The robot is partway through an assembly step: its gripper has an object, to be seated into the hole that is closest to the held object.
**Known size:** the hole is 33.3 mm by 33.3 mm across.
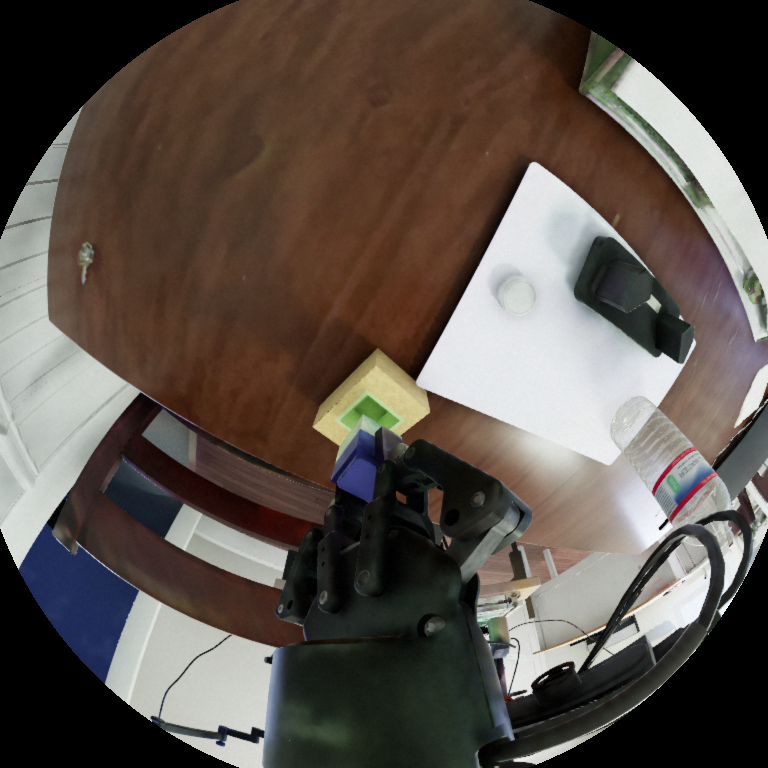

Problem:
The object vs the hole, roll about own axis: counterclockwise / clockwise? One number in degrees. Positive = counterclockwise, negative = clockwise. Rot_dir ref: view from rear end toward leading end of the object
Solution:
+10
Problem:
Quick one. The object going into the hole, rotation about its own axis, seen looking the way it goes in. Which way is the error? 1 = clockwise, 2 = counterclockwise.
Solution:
2
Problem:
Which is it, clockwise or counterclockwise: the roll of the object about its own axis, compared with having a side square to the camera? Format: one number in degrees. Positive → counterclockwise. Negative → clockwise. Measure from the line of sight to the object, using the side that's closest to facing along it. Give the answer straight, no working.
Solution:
-27
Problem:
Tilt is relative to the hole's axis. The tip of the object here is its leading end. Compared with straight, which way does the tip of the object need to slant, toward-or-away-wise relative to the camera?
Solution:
Toward the camera
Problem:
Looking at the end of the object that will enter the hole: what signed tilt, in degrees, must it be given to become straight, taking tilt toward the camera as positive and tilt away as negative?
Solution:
9°
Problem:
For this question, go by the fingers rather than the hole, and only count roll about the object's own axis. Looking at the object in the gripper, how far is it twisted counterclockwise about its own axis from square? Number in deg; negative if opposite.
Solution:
+9
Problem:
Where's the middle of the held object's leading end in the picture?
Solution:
(370, 441)
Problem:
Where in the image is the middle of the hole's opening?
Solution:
(369, 420)
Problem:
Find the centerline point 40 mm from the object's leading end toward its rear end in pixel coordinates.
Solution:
(366, 478)
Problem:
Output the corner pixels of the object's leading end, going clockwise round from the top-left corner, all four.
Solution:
(362, 413), (401, 436), (376, 466), (339, 446)
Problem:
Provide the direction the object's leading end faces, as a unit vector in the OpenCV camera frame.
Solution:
[0.01, -0.35, 0.94]
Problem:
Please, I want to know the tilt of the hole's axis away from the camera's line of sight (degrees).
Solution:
37°
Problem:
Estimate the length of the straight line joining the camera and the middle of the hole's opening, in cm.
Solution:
21.8 cm
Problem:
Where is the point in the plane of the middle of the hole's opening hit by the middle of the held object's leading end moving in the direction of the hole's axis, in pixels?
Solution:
(372, 421)
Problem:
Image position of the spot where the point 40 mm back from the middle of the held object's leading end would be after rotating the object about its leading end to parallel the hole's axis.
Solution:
(365, 485)
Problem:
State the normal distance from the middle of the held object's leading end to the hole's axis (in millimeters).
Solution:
2 mm
